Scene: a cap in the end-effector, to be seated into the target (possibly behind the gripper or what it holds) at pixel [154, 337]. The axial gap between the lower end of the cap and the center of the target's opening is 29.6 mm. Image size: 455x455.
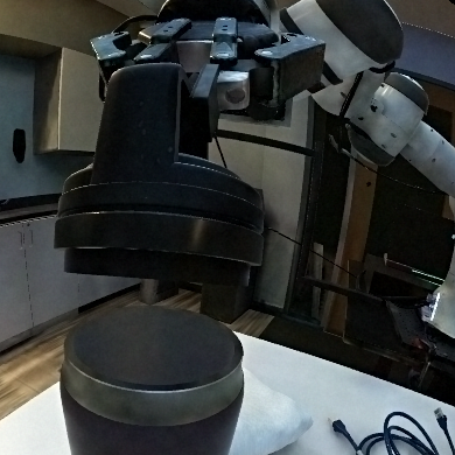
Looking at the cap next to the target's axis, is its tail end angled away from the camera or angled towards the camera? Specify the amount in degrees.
14° away

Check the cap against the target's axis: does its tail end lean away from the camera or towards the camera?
away

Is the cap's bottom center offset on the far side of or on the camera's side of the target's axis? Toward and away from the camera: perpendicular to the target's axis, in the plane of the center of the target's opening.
camera's side

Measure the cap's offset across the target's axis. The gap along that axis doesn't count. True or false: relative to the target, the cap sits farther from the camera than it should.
False

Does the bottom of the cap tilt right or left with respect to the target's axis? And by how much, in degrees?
2° left

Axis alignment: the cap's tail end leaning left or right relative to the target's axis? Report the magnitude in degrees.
2° right
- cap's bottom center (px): [156, 275]
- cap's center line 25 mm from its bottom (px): [161, 211]
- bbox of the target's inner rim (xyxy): [72, 308, 234, 385]
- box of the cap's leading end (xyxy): [64, 270, 247, 286]
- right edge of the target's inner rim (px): [233, 341]
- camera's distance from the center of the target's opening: 14.0 cm
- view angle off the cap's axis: 88°
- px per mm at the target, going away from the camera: 1.0
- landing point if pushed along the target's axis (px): [153, 343]
